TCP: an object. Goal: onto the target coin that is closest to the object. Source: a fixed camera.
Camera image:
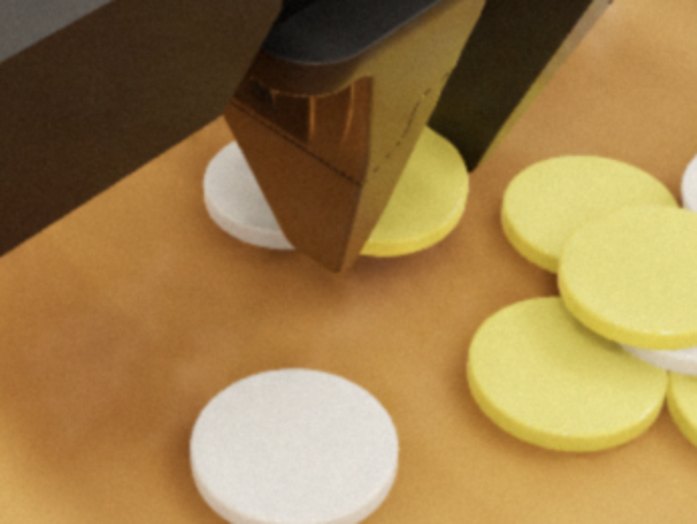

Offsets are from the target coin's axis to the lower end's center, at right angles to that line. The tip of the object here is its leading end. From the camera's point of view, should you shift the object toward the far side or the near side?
The far side
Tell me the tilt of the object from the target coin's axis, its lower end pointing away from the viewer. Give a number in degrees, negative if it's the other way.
8
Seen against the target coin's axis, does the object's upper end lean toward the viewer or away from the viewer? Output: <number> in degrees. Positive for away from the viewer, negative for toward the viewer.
-8
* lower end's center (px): (374, 188)
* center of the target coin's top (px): (289, 178)
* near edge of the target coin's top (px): (286, 233)
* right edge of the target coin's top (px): (375, 179)
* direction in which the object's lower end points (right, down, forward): [-0.06, 0.65, 0.76]
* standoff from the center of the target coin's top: 7.4 mm
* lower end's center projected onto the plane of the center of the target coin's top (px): (373, 225)
